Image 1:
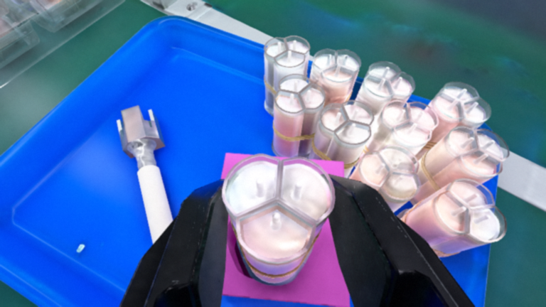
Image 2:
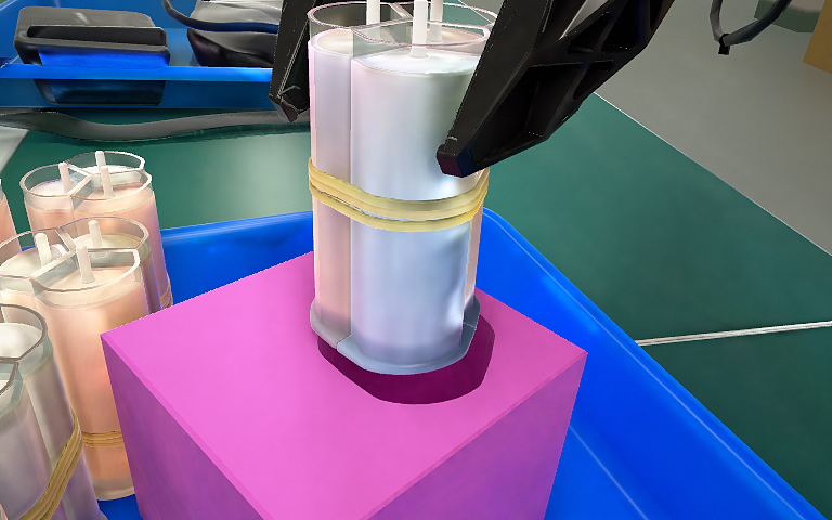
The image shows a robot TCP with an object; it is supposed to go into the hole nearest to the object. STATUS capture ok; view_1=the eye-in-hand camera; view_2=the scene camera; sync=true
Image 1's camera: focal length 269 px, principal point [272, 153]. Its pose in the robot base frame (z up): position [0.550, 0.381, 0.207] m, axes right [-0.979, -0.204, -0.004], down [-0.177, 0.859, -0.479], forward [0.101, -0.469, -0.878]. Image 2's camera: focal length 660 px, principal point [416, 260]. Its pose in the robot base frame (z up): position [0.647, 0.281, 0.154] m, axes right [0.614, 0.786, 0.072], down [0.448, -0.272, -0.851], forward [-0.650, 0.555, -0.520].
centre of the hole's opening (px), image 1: [262, 237]
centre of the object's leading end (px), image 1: [274, 243]
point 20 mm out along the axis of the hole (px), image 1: [261, 228]
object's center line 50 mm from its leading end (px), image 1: [276, 212]
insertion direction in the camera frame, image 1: [0.00, 0.48, 0.88]
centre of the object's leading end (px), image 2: [397, 316]
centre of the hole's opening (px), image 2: [409, 340]
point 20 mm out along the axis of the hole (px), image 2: [416, 261]
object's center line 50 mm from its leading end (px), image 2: [406, 97]
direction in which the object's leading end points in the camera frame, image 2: [-0.05, 0.85, 0.53]
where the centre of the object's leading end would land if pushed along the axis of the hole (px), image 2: [397, 322]
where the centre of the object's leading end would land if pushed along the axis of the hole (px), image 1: [274, 243]
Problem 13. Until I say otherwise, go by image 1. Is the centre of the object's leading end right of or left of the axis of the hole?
right
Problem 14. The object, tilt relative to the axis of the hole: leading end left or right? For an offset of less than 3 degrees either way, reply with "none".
none
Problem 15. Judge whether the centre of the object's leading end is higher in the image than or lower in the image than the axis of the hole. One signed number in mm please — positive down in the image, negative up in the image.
3.0
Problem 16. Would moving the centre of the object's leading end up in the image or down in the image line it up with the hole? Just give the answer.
up
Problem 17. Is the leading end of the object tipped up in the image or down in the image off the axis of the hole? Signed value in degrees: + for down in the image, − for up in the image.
1.3
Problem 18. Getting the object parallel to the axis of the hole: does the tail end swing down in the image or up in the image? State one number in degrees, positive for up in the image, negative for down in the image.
-1.3
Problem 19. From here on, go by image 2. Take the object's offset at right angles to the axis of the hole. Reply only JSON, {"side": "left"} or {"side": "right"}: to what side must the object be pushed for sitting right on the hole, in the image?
{"side": "right"}
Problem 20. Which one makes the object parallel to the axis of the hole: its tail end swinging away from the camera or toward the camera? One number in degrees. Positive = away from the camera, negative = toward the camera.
0.6
